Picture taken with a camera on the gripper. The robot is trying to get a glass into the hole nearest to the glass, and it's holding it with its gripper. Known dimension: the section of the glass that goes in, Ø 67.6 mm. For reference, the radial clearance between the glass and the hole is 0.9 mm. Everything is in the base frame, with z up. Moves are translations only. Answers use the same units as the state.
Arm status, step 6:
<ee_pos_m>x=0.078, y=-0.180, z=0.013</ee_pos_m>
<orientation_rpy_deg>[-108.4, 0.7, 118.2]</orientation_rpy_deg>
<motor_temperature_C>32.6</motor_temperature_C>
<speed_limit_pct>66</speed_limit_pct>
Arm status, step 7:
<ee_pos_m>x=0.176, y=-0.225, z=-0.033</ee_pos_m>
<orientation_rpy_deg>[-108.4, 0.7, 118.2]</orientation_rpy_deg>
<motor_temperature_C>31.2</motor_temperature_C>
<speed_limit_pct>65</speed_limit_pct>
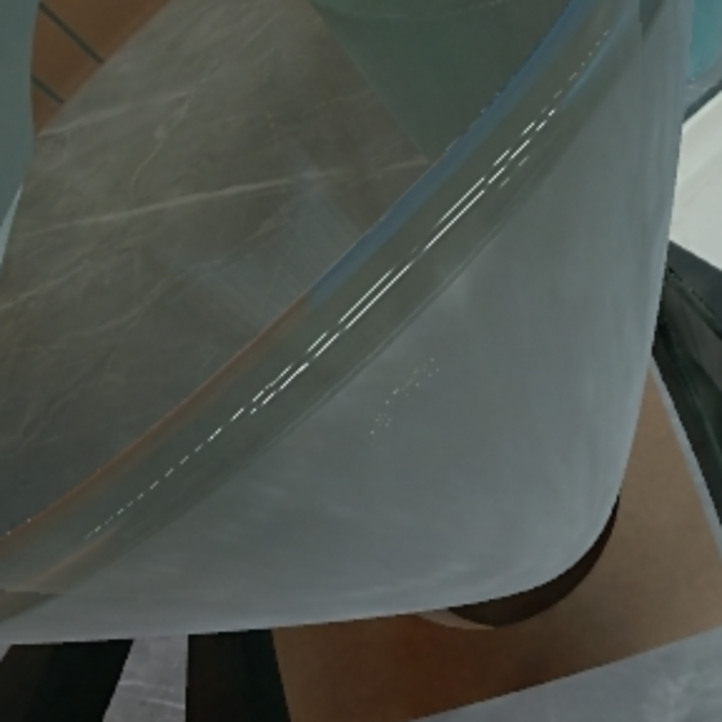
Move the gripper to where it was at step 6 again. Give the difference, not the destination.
x=-0.098, y=0.045, z=0.046
